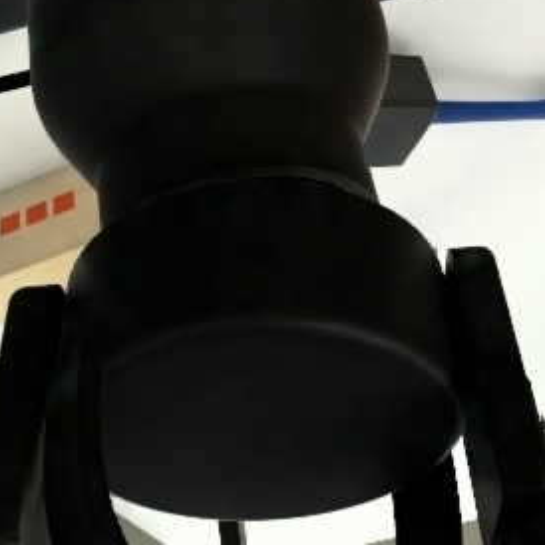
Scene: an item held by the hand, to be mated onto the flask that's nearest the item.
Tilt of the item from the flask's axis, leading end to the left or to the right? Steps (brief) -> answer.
Leading end at [256, 300]
30 mm back along its center line: [263, 483]
If it were straight, that would be at [290, 493]
The difference has a component of 25.2 px to the left
At about 7.14 px/mm, that's 25.2 / 7.14 = 3.5 mm
Its tail end leans asin(3.5 / 30) = 7° that way, so its leading end points to the right
Answer: right
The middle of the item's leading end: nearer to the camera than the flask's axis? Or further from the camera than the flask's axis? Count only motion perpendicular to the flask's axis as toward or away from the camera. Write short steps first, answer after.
Leading end at [256, 300], flask at [245, 244]
Gap along the axis ≈ 18.0 mm
Pushed straight on, it lands at [239, 204]
Its miss has a component of 40.6 px nearer to the camera
Scale that way ≈ 2.69 px/mm
Offset = 40.6 / 2.69 = 15.1 mm
Answer: nearer
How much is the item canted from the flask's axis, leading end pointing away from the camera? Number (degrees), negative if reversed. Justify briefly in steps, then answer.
If it were straight, the item would be seen about 66° from end-on
It's seen about 56° from end-on
Its tail end leans 66 - 56 = 10° nearer to the camera, so its leading end points further from the camera
Answer: 10
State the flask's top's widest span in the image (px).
282
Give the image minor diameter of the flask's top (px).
131
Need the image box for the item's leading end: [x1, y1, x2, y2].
[67, 176, 442, 393]
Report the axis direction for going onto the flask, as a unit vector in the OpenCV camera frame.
[-0.17, -0.80, 0.57]
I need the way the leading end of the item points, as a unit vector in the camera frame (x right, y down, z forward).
[-0.04, -0.70, 0.71]
